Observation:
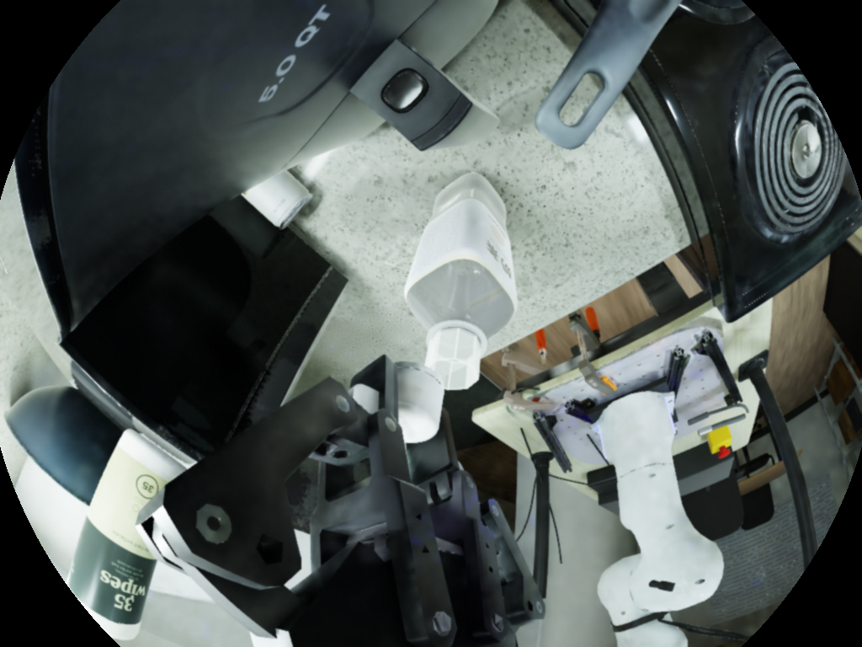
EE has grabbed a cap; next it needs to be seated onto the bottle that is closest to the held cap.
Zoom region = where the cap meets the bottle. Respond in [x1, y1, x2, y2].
[340, 280, 530, 470]
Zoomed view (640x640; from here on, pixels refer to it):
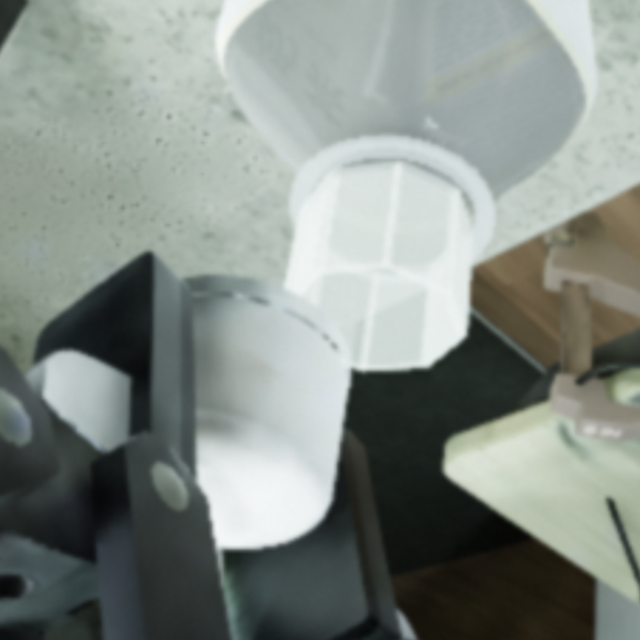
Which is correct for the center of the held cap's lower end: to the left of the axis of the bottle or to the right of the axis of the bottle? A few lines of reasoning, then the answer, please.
Leading end at (238,352), bottle at (373,320)
Gap along the axis ≈ 8.7 mm
Pushed straight on, it lands at (250,302)
Its miss has a component of 124.9 px left
Scale that way ≈ 7.14 px/mm
Offset = 124.9 / 7.14 = 17.5 mm
Answer: left
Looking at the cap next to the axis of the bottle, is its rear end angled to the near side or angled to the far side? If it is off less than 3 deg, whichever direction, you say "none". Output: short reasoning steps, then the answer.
If it were straight, the cap would be seen about 56° from end-on
It's seen about 52° from end-on
Its rear end leans 56 - 52 = 4° to the near side, so its leading end points to the far side
Answer: near side
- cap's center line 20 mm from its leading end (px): (208,475)
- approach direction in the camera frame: [0.15, -0.68, 0.72]
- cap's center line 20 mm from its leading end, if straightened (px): (207,480)
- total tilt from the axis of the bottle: 4 deg
